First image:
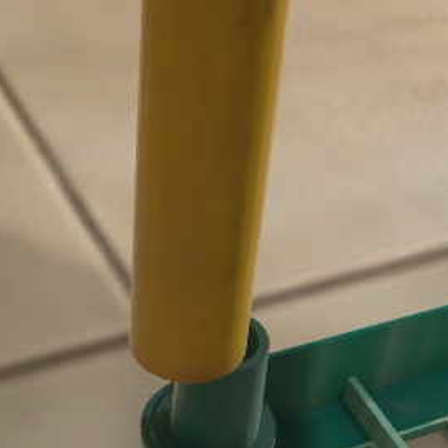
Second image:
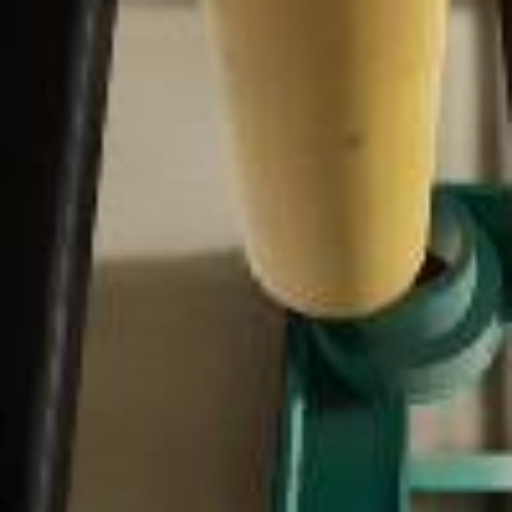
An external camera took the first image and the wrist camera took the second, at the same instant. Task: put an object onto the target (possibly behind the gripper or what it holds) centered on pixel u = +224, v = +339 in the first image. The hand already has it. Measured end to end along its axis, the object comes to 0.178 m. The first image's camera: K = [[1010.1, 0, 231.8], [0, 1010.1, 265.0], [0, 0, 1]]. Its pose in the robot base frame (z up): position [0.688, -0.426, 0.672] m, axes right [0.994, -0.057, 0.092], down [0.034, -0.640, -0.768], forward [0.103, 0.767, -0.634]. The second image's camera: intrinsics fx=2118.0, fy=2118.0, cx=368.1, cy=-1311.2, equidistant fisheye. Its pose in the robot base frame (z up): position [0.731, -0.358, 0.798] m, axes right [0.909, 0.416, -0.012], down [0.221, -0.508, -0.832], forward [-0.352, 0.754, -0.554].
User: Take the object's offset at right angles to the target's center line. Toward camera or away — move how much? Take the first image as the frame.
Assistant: 4 mm away from the camera.

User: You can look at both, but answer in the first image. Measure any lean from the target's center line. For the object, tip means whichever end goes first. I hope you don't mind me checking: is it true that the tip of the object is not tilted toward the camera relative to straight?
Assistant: No

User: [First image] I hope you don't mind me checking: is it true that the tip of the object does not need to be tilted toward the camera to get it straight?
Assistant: Yes

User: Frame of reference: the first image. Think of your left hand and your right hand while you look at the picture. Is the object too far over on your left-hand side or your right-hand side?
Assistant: It's too far over on the left-hand side.
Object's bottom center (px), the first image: (187, 342)
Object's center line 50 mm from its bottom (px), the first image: (210, 72)
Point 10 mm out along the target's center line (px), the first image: (230, 296)
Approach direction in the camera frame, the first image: [-0.09, 0.77, 0.63]
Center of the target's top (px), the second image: (404, 239)
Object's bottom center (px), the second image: (335, 238)
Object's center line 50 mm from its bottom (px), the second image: (328, 93)
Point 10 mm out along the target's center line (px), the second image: (404, 218)
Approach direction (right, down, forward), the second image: [0.01, 0.83, 0.55]
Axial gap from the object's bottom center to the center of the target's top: 2 mm
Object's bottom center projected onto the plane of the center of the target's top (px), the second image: (335, 243)
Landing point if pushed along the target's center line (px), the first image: (186, 353)

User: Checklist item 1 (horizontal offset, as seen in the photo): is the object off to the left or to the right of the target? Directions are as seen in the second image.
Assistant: Left

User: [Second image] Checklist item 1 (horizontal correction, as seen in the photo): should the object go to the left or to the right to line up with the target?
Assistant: Right

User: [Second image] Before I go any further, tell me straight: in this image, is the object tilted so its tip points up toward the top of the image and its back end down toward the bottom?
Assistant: No
